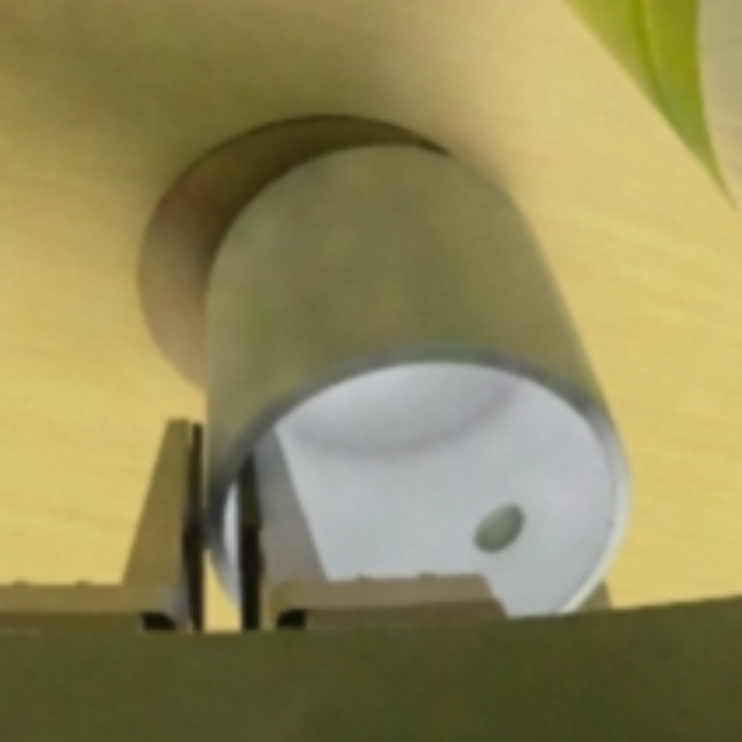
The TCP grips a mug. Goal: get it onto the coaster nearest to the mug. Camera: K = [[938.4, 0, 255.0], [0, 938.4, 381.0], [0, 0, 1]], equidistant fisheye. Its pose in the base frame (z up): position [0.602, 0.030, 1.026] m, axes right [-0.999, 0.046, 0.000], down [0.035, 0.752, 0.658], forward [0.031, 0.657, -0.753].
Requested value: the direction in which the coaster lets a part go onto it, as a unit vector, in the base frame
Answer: [0.00, 0.00, -1.00]
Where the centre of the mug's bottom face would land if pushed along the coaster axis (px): [376, 283]
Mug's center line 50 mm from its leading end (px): [401, 415]
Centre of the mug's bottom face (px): [380, 309]
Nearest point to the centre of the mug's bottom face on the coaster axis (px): [328, 316]
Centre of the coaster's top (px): [325, 290]
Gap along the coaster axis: 11.6 mm
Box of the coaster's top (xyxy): [138, 119, 509, 426]
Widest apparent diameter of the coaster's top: 373 px
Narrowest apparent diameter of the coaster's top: 305 px
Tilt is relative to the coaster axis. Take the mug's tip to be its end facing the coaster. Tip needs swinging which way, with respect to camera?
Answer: Toward the camera.
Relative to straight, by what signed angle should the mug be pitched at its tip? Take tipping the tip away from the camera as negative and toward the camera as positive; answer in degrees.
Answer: +10°
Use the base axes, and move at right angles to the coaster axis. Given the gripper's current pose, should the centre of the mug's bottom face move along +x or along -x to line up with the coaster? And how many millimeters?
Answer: +x, 13.5 mm
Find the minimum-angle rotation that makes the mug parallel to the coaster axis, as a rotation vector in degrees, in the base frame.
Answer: [-10, -1, 0]
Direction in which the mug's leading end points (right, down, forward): [0.03, -0.52, 0.85]
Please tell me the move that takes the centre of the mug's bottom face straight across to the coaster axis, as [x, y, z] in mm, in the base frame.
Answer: [13.5, 1.9, 0.0]
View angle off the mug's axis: 27 degrees
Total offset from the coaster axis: 13.7 mm
